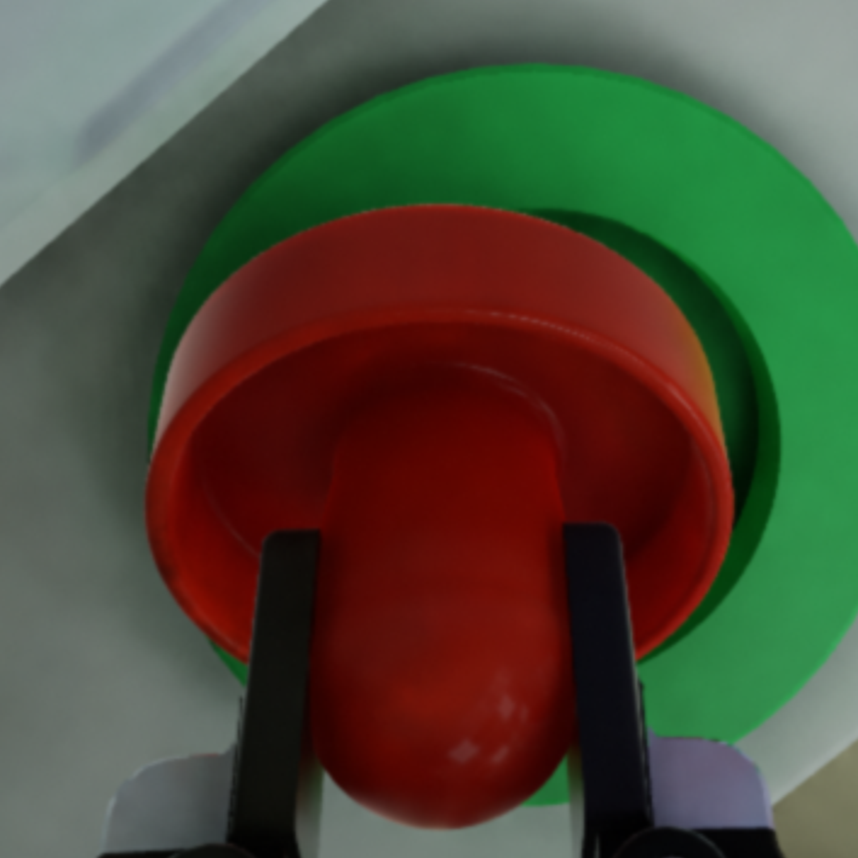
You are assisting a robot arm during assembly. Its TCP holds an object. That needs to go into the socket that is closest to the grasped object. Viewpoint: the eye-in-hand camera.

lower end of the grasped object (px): (445, 433)
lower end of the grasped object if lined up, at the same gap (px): (548, 492)

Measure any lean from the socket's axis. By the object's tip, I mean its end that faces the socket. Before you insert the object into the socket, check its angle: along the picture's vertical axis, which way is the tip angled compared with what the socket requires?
Up

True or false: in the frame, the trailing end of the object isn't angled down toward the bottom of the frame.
False
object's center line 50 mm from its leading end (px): (443, 741)
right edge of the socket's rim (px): (780, 453)
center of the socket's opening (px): (538, 458)

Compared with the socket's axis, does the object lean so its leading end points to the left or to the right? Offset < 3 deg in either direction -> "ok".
ok
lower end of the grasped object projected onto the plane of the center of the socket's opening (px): (445, 405)

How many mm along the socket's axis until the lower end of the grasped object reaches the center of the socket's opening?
Unclear when looking along the axis: roughly 12 to 32 mm. A side view would help.

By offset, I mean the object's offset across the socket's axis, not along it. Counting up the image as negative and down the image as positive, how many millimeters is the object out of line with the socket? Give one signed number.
-8.7 mm

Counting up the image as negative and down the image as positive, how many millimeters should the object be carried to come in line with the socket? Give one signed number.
+8.7 mm
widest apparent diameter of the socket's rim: 495 px
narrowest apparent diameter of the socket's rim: 476 px
